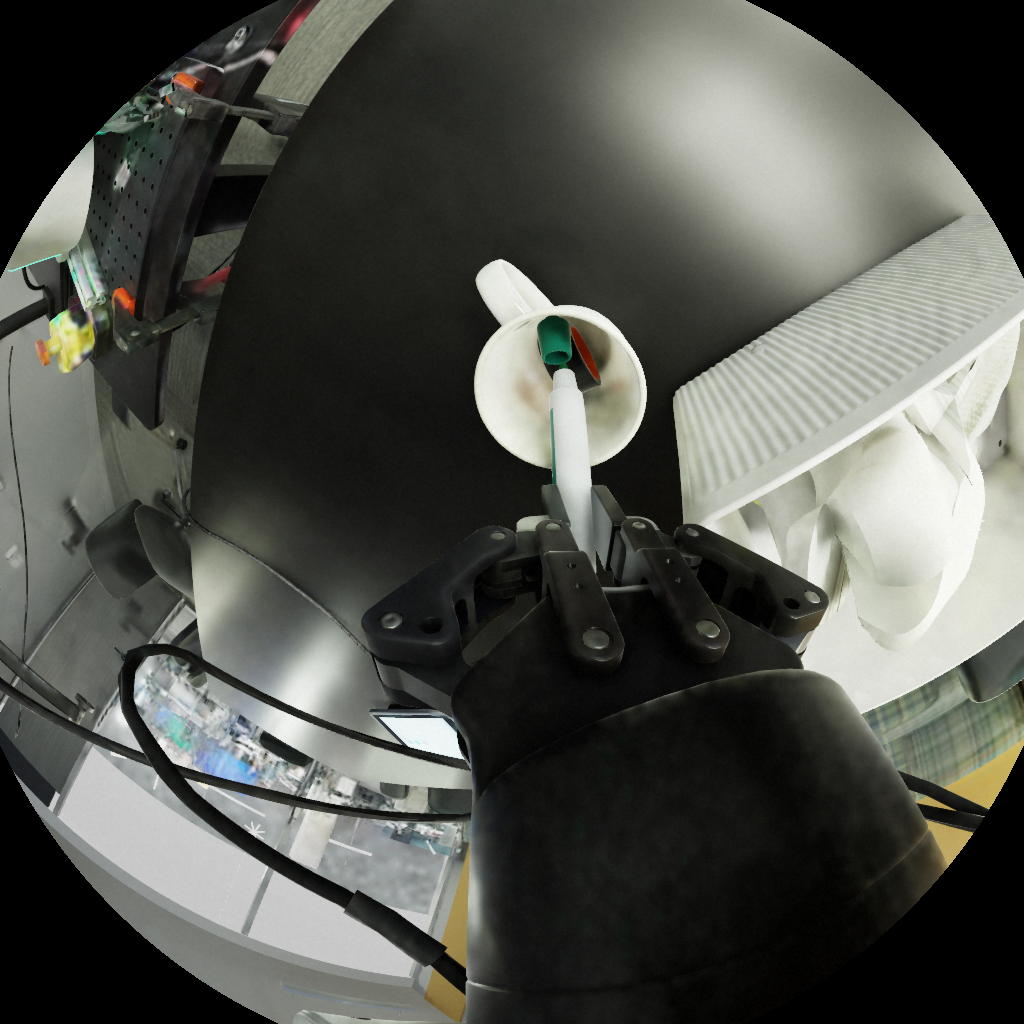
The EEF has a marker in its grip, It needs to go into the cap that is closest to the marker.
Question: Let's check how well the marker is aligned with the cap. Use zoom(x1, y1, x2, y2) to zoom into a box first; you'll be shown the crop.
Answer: zoom(490, 310, 630, 450)
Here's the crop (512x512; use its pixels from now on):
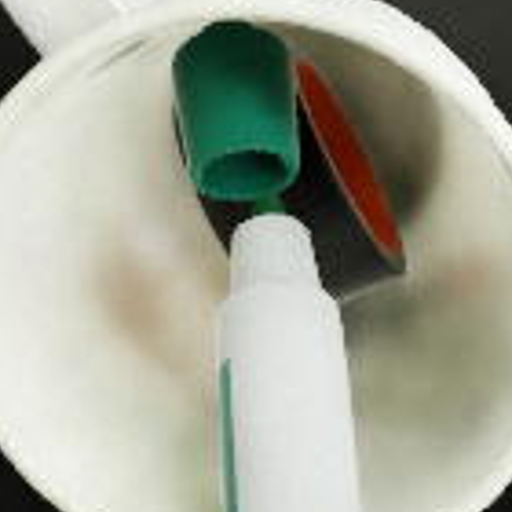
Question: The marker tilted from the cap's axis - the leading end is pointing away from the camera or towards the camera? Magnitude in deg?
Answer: away, 7 degrees
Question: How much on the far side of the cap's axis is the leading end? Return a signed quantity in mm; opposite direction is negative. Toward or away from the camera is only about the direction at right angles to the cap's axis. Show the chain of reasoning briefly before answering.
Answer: Leading end at (267, 199), cap at (244, 174)
Gap along the axis ≈ 6.7 mm
Pushed straight in, it lands at (264, 161)
Its miss has a component of 11.6 px towards the camera
Scale that way ≈ 3.56 px/mm
Offset = 11.6 / 3.56 = 3.3 mm
Answer: -3.3
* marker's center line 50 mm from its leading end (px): (290, 496)
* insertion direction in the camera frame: [-0.02, -0.98, 0.18]
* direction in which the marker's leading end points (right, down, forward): [0.00, -0.95, 0.30]
